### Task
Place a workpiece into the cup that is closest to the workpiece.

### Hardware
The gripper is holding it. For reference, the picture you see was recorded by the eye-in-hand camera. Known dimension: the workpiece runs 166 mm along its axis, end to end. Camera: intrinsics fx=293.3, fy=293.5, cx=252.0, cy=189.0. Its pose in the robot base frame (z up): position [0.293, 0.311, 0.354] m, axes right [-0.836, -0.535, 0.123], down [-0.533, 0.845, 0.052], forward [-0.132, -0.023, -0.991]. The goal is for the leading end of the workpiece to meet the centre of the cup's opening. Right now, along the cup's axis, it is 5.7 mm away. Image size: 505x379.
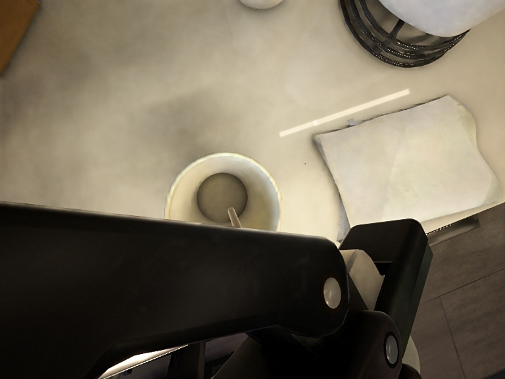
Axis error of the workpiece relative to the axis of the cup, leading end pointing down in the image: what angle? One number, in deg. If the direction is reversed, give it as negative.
-6.7
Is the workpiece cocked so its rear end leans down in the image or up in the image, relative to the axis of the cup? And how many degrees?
down, 6.7 degrees
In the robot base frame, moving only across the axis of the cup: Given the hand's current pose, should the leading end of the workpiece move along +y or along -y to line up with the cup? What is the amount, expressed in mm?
+y, 3.5 mm
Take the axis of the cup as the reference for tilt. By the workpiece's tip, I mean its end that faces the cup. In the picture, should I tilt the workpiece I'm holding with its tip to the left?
No
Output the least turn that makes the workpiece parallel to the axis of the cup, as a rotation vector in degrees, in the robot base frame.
[4, 5, 0]
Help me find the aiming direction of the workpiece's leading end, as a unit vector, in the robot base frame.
[0.09, -0.08, -0.99]
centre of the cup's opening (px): [225, 211]
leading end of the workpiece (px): [230, 210]
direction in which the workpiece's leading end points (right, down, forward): [-0.16, -0.17, 0.97]
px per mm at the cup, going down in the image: 1.3
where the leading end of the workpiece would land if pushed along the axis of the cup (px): [230, 209]
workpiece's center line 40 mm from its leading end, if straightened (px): [234, 218]
